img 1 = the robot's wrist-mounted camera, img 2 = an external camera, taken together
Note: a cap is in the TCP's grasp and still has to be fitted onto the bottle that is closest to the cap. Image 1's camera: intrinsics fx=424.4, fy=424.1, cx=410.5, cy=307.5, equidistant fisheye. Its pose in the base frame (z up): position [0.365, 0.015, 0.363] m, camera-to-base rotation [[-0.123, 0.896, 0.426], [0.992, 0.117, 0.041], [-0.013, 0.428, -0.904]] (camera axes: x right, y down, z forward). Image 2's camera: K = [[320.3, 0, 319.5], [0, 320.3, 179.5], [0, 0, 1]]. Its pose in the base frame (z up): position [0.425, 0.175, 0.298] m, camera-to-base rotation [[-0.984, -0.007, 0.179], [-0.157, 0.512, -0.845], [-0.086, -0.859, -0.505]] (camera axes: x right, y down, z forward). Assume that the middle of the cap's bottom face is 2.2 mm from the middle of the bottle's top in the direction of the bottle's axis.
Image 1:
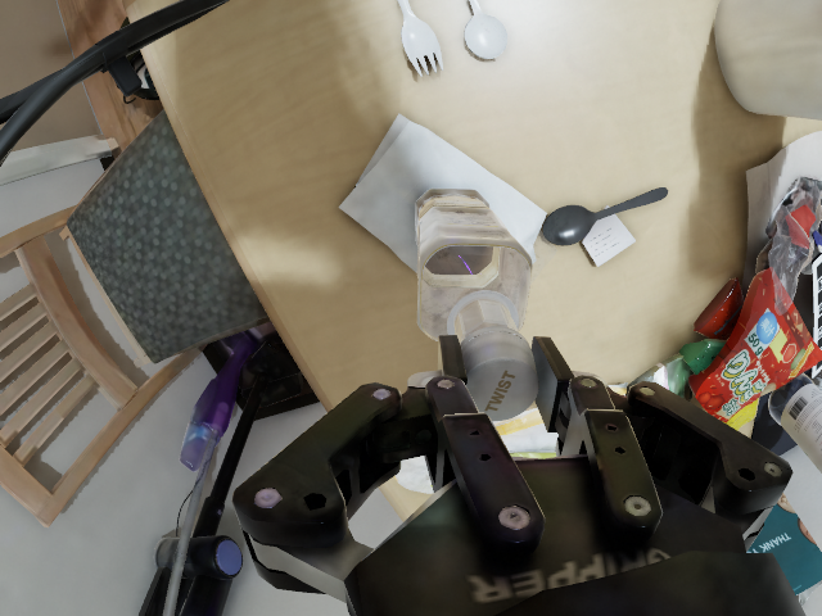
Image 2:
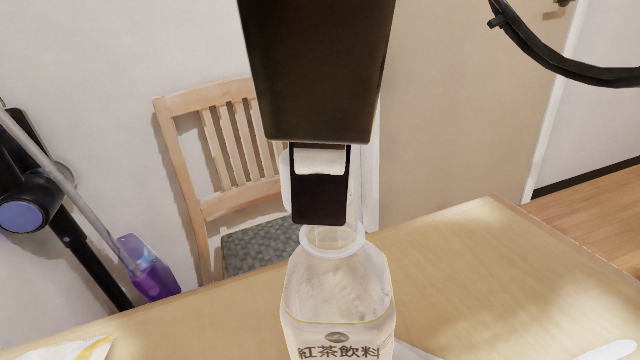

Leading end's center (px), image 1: (492, 360)
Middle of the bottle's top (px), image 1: (489, 347)
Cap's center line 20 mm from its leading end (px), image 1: (500, 390)
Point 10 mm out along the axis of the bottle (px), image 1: (493, 361)
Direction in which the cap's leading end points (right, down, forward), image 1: [0.03, -0.44, 0.90]
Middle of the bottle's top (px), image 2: (328, 198)
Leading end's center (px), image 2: (318, 196)
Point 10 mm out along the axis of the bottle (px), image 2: (327, 179)
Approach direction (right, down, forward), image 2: [0.09, 0.86, 0.50]
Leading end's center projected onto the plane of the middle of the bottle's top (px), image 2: (318, 200)
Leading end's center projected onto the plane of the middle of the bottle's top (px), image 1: (492, 357)

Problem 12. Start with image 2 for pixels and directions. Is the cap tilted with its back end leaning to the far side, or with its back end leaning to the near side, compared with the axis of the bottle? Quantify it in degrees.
Far side, 1 deg

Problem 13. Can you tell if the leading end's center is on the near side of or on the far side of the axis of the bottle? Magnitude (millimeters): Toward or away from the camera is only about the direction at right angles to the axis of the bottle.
Near side, 1.1 mm

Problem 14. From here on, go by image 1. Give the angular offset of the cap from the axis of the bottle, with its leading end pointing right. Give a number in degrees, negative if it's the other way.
1

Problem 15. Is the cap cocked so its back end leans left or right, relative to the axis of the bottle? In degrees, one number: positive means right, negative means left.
-1
